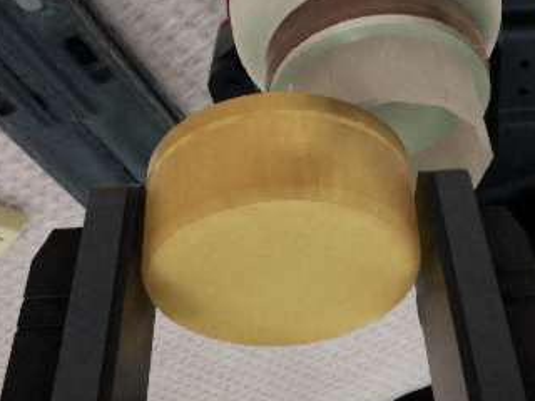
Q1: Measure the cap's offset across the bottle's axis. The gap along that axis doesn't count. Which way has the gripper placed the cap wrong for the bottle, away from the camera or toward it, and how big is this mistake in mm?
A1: Toward the camera, 5.0 mm.

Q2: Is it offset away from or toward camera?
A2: Toward

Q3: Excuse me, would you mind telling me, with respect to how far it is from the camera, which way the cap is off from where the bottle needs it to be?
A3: Too near the camera

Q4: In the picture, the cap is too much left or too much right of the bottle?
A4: Too much left

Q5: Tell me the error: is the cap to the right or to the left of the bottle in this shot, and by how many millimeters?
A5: To the left, 17.4 millimeters
